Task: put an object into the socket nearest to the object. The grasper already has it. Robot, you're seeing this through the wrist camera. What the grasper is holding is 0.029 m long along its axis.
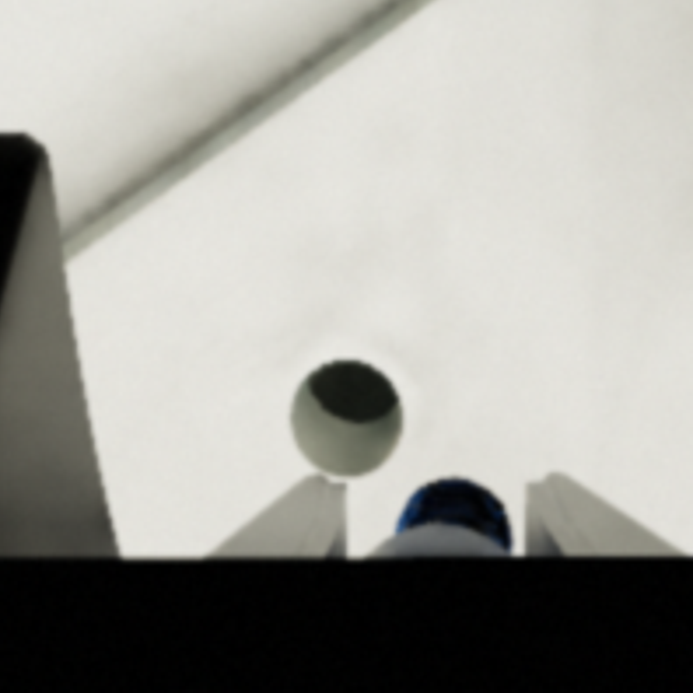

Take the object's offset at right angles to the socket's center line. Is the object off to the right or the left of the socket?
It's off to the right.

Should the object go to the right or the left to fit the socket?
It should go to the left.

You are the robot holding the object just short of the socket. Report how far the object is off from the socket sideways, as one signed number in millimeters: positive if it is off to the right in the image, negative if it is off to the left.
+9 mm
